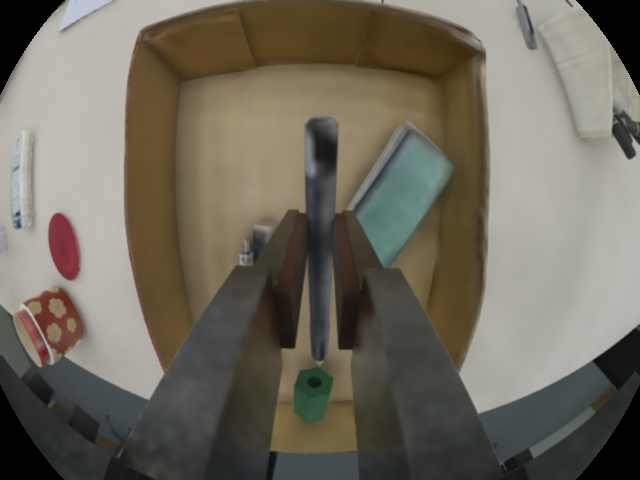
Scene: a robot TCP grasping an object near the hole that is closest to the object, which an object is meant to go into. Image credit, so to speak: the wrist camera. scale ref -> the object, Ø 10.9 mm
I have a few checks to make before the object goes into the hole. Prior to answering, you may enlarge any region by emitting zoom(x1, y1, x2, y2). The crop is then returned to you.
zoom(270, 310, 370, 410)
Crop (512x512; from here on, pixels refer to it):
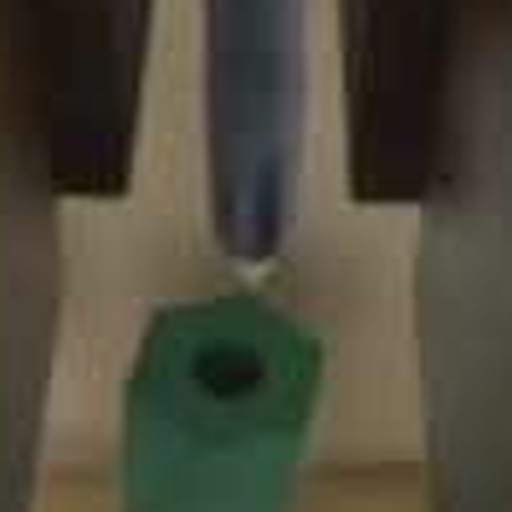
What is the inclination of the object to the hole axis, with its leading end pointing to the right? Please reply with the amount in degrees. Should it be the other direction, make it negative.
3
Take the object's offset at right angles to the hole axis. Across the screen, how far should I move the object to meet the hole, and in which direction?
1.9 mm to the left
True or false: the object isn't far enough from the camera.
True
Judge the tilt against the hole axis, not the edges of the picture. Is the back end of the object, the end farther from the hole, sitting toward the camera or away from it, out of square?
Toward the camera
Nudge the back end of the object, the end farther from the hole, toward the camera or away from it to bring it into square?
Away from it
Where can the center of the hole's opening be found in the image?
x=227, y=369
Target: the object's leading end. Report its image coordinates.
x=252, y=283
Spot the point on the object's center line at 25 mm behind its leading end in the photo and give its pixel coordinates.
x=253, y=212
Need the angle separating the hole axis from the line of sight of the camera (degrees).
32
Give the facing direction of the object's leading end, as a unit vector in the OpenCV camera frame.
[0.00, 0.78, 0.62]
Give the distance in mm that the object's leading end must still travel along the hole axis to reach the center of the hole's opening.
29.5 mm
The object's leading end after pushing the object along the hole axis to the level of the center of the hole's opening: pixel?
x=236, y=387
